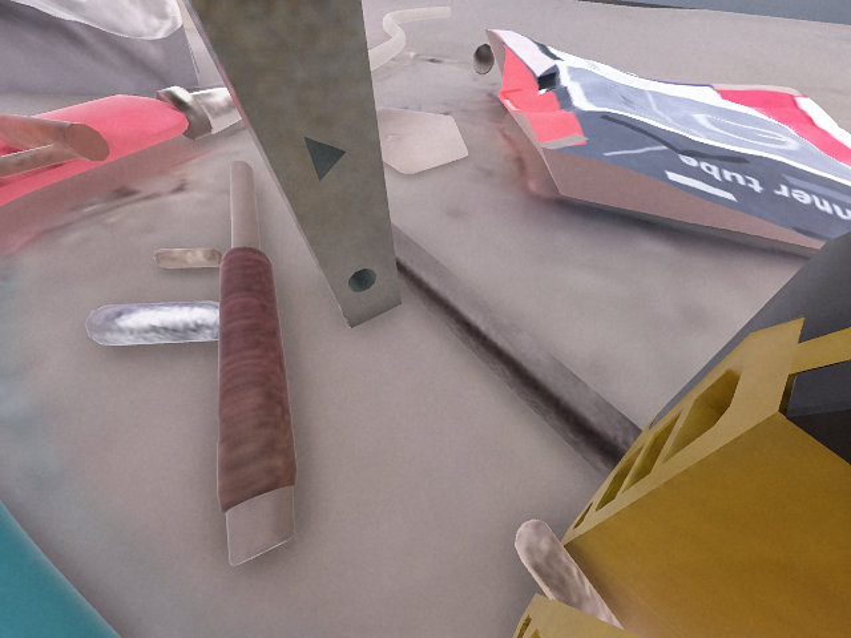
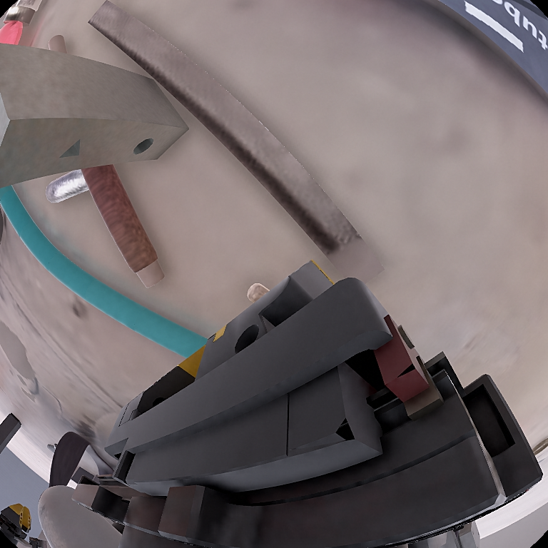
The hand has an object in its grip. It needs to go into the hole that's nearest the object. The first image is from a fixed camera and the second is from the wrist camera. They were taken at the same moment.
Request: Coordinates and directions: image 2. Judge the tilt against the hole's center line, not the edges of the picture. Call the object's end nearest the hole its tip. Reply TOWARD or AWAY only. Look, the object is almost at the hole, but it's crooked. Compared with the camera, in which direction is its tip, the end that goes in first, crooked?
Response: TOWARD

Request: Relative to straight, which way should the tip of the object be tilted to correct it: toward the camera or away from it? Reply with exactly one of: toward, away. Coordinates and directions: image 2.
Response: away
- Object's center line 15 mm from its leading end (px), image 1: (579, 602)
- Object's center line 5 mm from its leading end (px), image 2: (261, 295)
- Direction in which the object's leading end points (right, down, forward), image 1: [-0.60, -0.80, 0.06]

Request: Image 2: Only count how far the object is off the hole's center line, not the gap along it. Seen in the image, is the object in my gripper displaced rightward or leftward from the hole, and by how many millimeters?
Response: Rightward, 1.8 mm

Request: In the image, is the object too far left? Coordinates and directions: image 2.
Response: No
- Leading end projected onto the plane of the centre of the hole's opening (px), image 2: (148, 145)
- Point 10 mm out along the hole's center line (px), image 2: (156, 165)
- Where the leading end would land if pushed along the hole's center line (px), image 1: (366, 285)
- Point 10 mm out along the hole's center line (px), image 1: (376, 302)
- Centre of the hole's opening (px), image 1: (362, 280)
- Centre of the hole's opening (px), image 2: (143, 146)
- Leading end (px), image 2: (252, 290)
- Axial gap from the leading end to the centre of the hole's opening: 73.0 mm
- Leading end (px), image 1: (529, 534)

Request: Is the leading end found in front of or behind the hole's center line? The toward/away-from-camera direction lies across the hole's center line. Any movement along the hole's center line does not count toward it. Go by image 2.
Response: Behind

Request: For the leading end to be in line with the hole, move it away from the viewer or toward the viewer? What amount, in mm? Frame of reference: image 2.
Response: Toward, 1.8 mm
